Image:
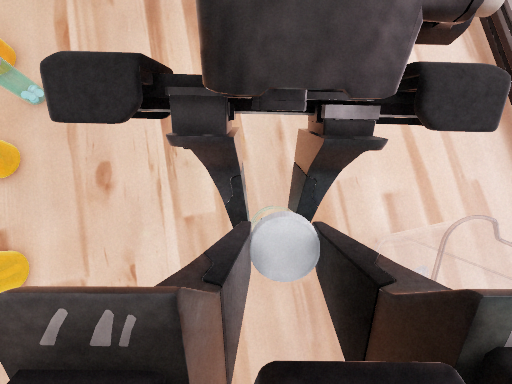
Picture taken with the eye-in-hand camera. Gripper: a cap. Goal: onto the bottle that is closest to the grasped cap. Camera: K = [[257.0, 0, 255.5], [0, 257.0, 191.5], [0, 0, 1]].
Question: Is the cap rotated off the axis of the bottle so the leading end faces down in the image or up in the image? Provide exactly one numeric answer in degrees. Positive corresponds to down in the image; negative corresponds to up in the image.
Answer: -22
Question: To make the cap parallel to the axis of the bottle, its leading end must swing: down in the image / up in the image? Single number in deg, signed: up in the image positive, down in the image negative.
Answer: -22
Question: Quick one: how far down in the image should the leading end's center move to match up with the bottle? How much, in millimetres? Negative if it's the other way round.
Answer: -4.0
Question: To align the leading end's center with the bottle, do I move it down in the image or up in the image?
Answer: Up
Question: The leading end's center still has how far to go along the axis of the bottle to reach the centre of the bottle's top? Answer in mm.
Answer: Unclear from nearly end-on: roughly 1 to 13 mm. A side view would settle it.
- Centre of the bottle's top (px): [277, 232]
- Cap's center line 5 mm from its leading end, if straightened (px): [285, 243]
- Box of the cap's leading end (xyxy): [249, 210, 317, 273]
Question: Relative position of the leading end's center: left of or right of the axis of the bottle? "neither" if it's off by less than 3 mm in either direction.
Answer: neither
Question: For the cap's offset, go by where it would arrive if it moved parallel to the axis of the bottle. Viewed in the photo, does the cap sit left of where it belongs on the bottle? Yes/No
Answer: No
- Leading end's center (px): [283, 243]
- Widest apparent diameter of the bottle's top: 55 px
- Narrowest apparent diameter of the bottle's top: 53 px
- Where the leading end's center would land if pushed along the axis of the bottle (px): [280, 242]
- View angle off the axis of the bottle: 7 deg
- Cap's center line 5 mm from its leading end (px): [284, 248]
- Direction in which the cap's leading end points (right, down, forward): [0.03, -0.22, 0.98]
